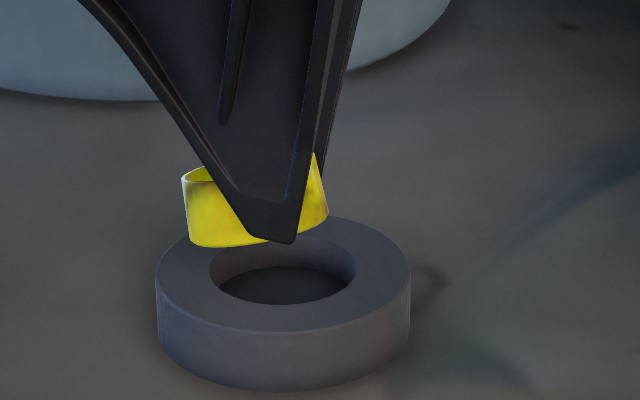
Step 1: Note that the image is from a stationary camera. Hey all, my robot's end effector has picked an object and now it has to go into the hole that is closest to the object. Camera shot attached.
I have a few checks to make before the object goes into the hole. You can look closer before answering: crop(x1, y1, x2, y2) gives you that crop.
crop(70, 30, 440, 400)
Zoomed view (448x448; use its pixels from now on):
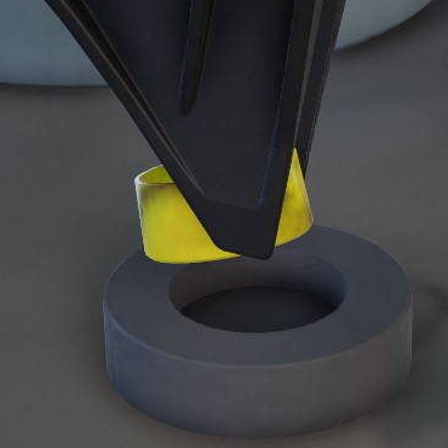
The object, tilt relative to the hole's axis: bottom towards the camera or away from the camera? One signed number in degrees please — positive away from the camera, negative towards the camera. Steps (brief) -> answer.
Bottom at (230,240)
10 mm back along its center line: (221,197)
If it were straight, that would be at (229,200)
The difference has a component of 5.2 px away from the camera
At about 1.97 px/mm, that's 5.2 / 1.97 = 2.6 mm
Its rear end leans asin(2.6 / 10) = 15° that way, so its bottom points towards the camera
So: -15
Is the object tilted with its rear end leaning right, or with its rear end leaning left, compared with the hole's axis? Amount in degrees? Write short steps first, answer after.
Bottom at (230,240)
10 mm back along its center line: (221,197)
If it were straight, that would be at (229,200)
The difference has a component of 7.2 px left
At about 4.46 px/mm, that's 7.2 / 4.46 = 1.6 mm
Its rear end leans asin(1.6 / 10) = 9° that way, so its bottom points right
So: left, 9°
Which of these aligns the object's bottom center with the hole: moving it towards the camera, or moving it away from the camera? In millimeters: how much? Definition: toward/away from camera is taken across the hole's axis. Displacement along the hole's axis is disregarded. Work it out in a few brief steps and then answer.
Bottom at (230,240), hole at (257,288)
Gap along the axis ≈ 17.6 mm
Pushed straight in, it lands at (231,308)
Its miss has a component of 19.6 px towards the camera
Scale that way ≈ 2.09 px/mm
Offset = 19.6 / 2.09 = 9.4 mm
So: away, 9.4 mm
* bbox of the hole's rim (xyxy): [168, 247, 347, 332]
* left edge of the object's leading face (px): (145,256)
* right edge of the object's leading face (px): (314,224)
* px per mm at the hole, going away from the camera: 2.1
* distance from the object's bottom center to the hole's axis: 11.2 mm
